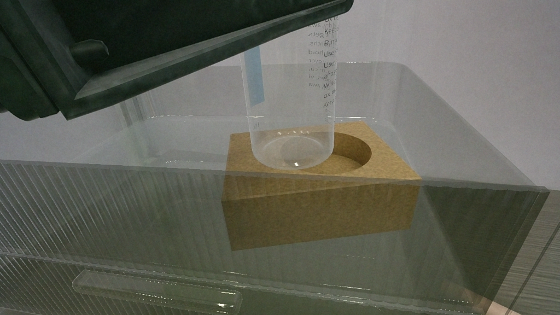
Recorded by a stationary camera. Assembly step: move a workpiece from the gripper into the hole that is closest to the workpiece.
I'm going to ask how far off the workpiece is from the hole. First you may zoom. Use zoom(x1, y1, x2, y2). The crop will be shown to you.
zoom(110, 40, 380, 310)
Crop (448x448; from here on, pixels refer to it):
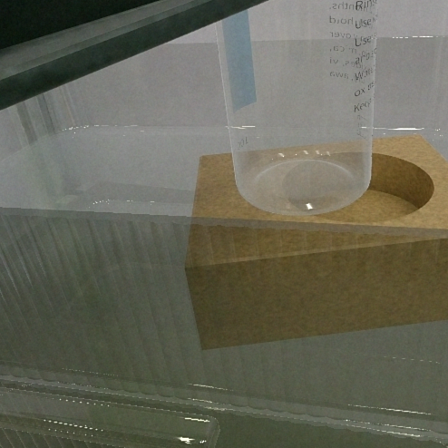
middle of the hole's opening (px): (356, 182)

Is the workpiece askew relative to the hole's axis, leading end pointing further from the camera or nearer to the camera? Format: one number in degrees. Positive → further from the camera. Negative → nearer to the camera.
1
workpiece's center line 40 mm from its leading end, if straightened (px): (296, 36)

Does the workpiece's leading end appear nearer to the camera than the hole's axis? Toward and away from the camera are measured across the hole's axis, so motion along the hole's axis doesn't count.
yes

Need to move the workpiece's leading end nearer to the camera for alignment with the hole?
no
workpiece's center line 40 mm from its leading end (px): (296, 37)
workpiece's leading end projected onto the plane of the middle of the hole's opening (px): (303, 189)
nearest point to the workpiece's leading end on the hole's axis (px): (356, 176)
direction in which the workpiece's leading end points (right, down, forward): [0.06, 0.86, 0.50]
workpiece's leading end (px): (303, 183)
